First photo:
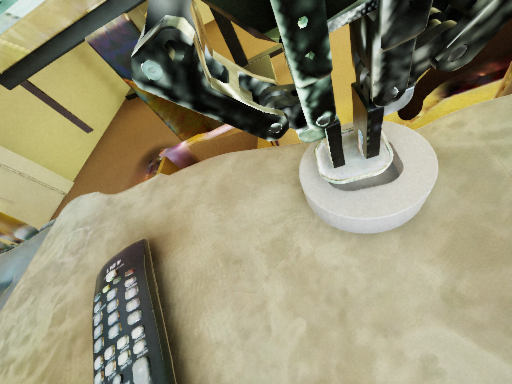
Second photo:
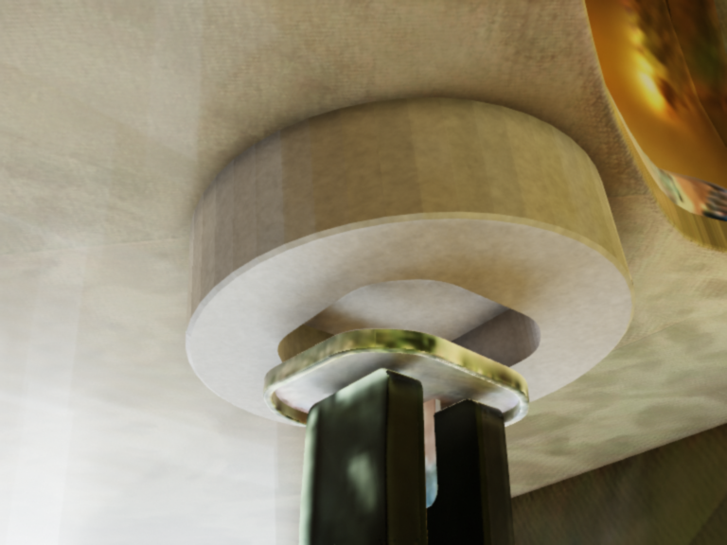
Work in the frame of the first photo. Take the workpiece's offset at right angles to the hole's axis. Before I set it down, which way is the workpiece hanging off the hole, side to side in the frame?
Left
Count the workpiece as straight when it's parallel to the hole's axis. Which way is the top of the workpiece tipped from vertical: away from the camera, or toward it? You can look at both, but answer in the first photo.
toward
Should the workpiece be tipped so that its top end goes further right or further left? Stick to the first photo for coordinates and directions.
right
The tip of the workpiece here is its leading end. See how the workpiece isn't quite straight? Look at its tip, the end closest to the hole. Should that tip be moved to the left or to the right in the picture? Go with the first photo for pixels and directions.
Left
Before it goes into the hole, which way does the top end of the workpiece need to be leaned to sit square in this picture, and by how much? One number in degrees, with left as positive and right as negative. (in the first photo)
-2°
